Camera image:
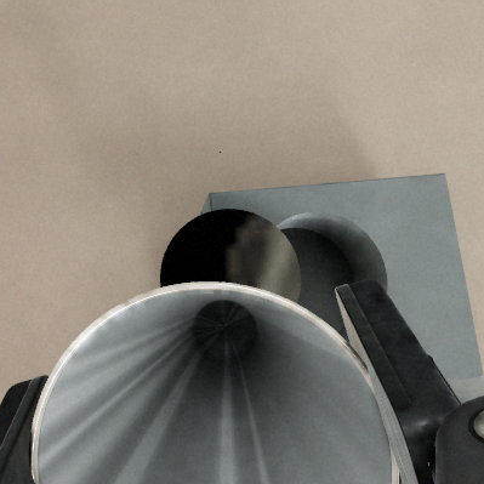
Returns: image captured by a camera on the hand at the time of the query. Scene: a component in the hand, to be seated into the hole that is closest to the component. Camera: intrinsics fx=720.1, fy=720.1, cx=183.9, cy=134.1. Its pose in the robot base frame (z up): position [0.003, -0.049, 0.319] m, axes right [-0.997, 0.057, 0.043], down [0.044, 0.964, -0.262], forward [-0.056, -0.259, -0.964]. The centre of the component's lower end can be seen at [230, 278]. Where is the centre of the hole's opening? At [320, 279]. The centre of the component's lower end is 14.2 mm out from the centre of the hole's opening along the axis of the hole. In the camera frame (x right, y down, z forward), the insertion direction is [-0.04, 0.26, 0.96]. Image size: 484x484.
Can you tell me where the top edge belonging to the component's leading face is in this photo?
[228, 208]
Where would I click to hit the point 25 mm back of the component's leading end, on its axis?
[227, 299]
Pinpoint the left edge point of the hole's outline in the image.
[252, 279]
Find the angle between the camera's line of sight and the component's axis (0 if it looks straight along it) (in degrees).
12°
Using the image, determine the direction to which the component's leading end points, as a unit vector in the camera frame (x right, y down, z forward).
[0.08, -0.01, 1.00]
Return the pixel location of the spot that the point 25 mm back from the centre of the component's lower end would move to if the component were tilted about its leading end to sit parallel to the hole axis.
[240, 271]
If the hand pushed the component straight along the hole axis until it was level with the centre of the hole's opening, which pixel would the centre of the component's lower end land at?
[225, 281]
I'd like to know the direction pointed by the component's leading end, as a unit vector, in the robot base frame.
[-0.14, -0.26, -0.96]
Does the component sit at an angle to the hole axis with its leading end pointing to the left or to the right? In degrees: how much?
right, 7°
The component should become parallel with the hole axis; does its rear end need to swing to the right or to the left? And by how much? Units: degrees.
right, 7°
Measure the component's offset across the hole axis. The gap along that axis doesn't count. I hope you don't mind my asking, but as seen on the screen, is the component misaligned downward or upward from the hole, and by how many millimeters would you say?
Downward, 0.7 mm
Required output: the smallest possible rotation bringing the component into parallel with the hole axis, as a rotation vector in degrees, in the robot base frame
[15, -8, 0]
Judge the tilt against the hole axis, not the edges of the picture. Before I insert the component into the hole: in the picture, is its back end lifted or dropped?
Dropped
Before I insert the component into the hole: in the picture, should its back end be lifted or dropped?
Lifted
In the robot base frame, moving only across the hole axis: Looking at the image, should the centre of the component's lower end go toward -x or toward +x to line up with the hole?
-x
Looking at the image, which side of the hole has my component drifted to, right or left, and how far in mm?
Left, 28.9 mm
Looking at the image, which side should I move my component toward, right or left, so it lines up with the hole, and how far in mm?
Right, 28.9 mm
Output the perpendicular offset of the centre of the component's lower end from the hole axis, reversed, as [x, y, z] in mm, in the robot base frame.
[-28.9, 0.9, 0.0]
